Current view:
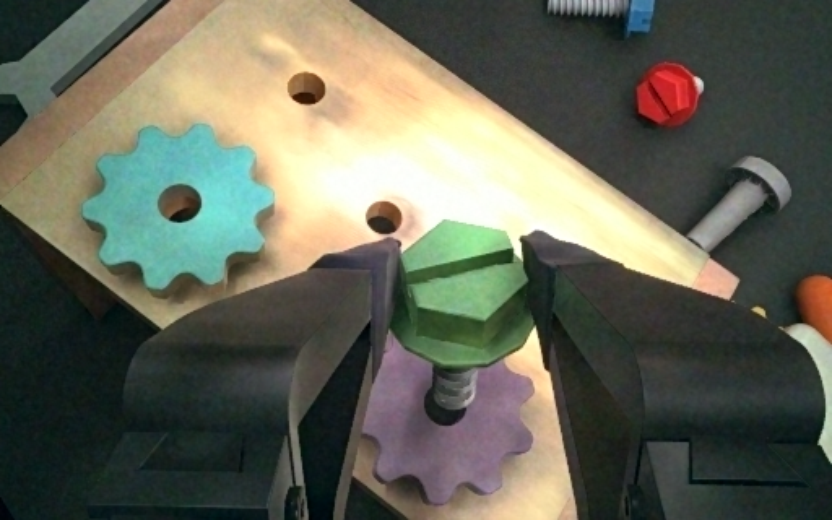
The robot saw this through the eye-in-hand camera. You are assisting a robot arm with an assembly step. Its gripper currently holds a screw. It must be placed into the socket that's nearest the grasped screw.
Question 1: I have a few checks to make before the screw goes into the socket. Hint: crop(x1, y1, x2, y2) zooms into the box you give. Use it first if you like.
crop(360, 300, 540, 480)
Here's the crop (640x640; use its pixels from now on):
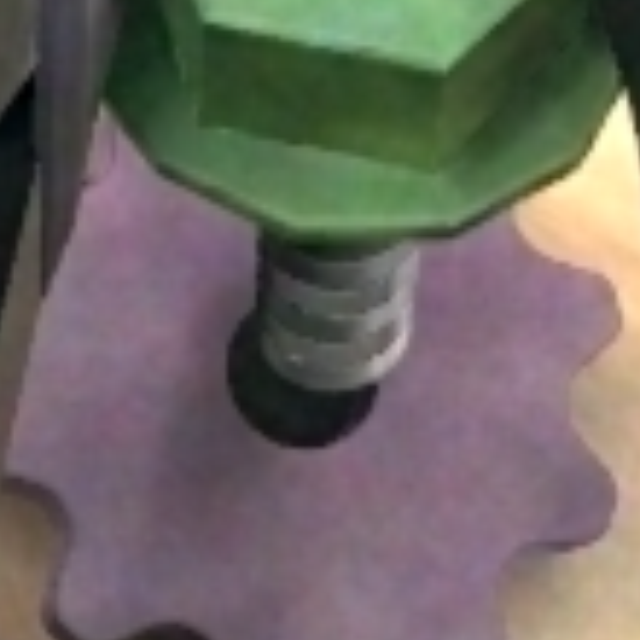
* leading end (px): (325, 331)
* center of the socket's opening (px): (303, 369)
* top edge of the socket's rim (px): (302, 292)
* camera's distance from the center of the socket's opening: 20.6 cm
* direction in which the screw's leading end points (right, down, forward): [0.01, 0.60, 0.80]
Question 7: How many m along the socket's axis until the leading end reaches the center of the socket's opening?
Unclear when looking along the axis: about 0.0000 to 0.0150 m. A look from the side would help.
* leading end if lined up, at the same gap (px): (314, 361)
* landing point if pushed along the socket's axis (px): (314, 340)
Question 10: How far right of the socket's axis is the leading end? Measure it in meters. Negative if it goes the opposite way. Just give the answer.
0.0009
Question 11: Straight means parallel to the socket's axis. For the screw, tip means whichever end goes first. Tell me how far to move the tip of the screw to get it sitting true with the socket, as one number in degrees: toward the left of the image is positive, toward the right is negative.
9°
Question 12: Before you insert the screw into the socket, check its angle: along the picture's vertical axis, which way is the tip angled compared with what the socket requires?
Down
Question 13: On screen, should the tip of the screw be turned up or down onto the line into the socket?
up
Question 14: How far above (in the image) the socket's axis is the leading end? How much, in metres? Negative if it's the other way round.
0.0023
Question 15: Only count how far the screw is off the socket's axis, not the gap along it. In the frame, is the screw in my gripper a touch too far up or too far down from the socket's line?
up
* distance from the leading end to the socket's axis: 0.0025 m
